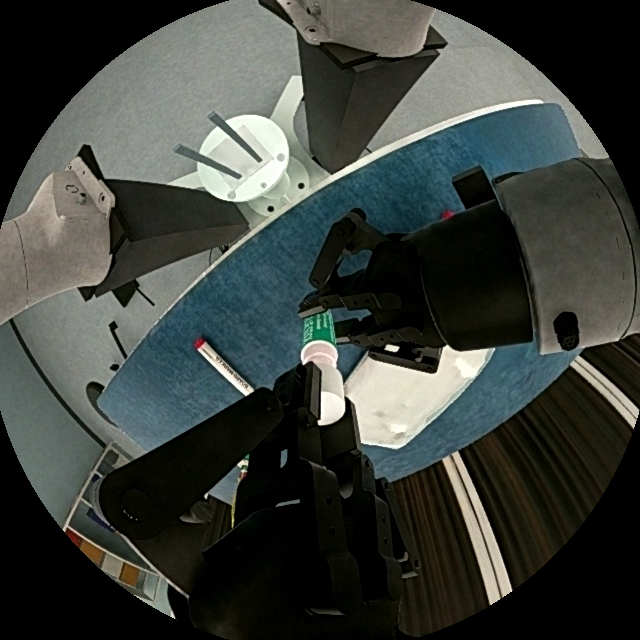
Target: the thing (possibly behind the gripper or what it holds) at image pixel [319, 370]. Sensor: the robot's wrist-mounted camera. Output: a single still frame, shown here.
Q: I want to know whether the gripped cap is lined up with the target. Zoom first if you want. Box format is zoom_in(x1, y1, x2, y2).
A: zoom_in(270, 310, 370, 410)
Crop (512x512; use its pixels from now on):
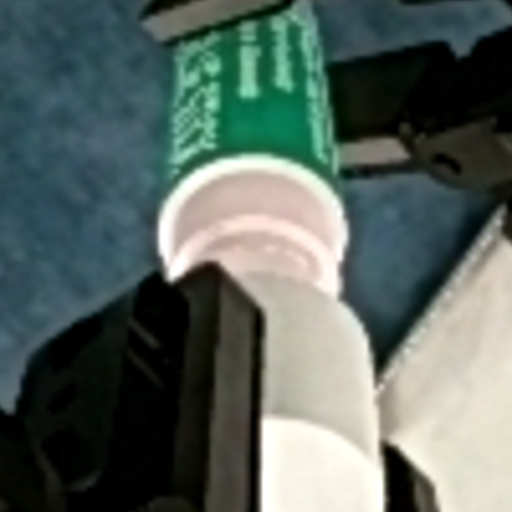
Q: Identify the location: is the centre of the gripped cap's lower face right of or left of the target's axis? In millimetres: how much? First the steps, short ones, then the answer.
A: Leading end at (256, 364), target at (254, 309)
Gap along the axis ≈ 13.2 mm
Pushed straight on, it lands at (255, 296)
Its miss has a component of 1.2 px right
Scale that way ≈ 7.99 px/mm
Offset = 1.2 / 7.99 = 0.2 mm
Final answer: right, 0.2 mm
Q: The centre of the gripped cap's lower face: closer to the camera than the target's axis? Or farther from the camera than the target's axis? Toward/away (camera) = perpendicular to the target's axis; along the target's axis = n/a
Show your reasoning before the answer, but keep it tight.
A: Leading end at (256, 364), target at (254, 309)
Gap along the axis ≈ 13.2 mm
Pushed straight on, it lands at (255, 296)
Its miss has a component of 13.1 px closer to the camera
Scale that way ≈ 6.34 px/mm
Offset = 13.1 / 6.34 = 2.1 mm
Final answer: closer
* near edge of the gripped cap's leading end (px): (254, 270)
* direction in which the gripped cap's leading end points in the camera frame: [0.00, -0.40, 0.92]
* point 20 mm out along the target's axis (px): (256, 416)
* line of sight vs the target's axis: 37 degrees
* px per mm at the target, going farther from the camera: 6.3
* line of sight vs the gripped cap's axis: 39 degrees
